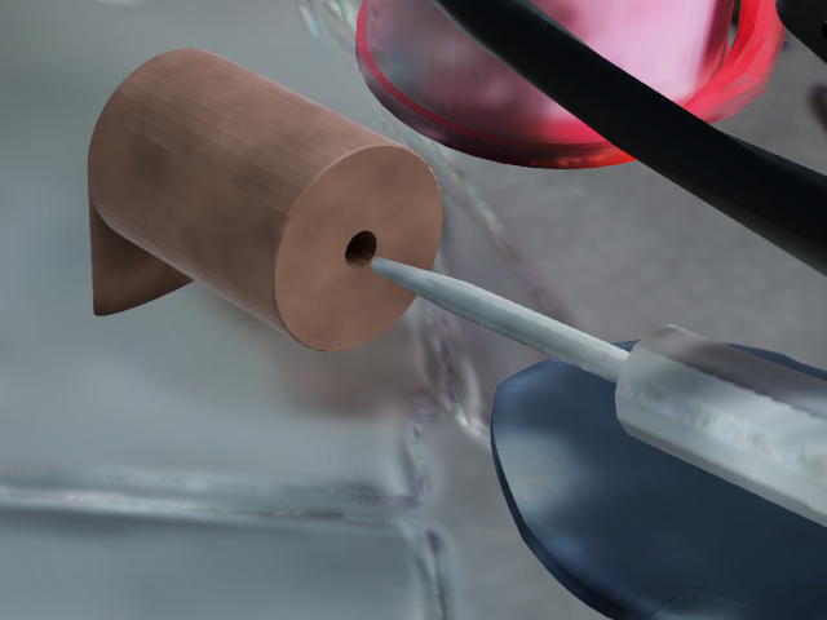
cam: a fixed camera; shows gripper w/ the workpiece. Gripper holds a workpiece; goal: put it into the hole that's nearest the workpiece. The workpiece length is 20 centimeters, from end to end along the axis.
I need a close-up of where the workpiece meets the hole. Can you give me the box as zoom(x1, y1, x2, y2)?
zoom(310, 190, 500, 380)
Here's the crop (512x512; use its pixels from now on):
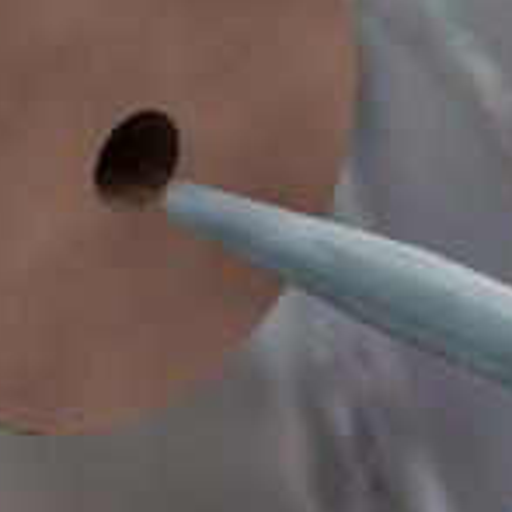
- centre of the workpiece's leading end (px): (180, 200)
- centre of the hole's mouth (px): (137, 161)
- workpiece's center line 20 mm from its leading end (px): (371, 280)
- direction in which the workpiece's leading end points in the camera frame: [-0.64, -0.28, 0.72]
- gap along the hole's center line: 1.9 mm
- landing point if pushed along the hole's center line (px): (162, 191)
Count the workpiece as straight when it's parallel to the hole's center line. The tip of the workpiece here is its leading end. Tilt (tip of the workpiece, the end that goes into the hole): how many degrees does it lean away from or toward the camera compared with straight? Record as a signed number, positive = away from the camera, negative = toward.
5°
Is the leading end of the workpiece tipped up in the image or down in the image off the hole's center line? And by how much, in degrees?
4° down
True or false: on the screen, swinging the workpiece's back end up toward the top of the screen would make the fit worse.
True
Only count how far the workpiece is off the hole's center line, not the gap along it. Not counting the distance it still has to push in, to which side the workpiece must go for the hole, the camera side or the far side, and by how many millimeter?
To the camera side, 3.7 mm.
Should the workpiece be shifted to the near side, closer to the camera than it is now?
Yes
